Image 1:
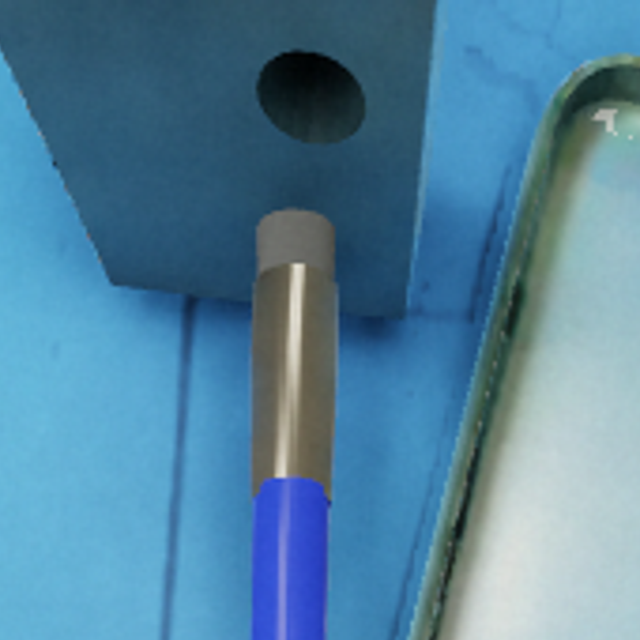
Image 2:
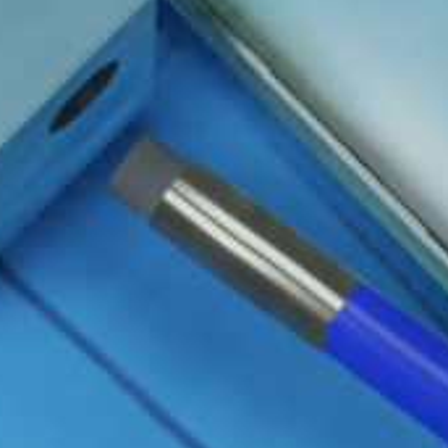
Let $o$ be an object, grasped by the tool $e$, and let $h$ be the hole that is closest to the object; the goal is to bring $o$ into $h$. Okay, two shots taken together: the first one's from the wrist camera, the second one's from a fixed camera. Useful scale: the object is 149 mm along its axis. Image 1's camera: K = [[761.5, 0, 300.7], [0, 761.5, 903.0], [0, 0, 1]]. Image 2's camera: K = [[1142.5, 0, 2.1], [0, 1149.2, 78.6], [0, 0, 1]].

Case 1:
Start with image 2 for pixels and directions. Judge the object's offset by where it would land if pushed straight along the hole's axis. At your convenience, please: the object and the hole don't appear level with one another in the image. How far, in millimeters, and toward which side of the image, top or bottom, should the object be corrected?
Toward the top, 1.8 mm
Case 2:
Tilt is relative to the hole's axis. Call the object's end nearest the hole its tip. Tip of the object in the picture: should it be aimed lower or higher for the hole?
higher
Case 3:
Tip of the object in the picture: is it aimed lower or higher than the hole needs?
lower
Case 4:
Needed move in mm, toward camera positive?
6.4 mm
